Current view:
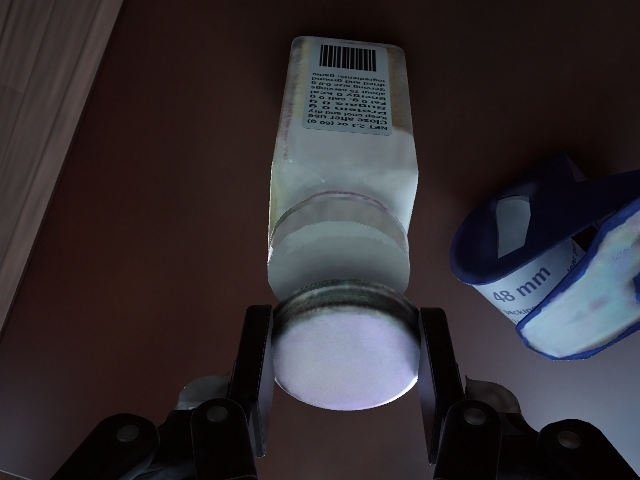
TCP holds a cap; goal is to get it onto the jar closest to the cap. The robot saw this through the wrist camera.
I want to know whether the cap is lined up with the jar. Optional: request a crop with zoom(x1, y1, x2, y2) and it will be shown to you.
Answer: zoom(200, 170, 470, 440)
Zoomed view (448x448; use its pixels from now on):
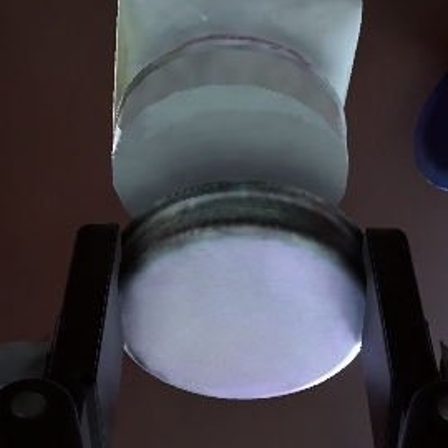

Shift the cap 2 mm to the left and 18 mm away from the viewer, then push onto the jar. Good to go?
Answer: No. That move goes the wrong way. Shift the cap 2 mm to the left and 18 mm toward the viewer. Then guide it straight on.

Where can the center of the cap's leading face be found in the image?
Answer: (242, 273)

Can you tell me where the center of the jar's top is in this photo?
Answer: (229, 176)

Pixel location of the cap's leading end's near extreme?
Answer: (244, 176)

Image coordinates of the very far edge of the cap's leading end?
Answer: (240, 356)

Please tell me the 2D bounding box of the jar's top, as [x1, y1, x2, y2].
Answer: [111, 83, 349, 257]

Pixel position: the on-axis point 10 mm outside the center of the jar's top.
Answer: (228, 220)

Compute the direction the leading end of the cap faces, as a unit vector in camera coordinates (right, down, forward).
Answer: [0.03, -0.64, 0.77]

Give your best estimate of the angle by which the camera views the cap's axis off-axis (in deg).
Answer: 47°

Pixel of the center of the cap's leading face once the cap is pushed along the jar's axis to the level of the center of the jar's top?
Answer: (242, 253)

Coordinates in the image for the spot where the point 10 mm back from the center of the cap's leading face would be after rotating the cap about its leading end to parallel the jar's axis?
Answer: (241, 319)

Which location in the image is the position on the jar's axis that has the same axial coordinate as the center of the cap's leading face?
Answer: (228, 196)
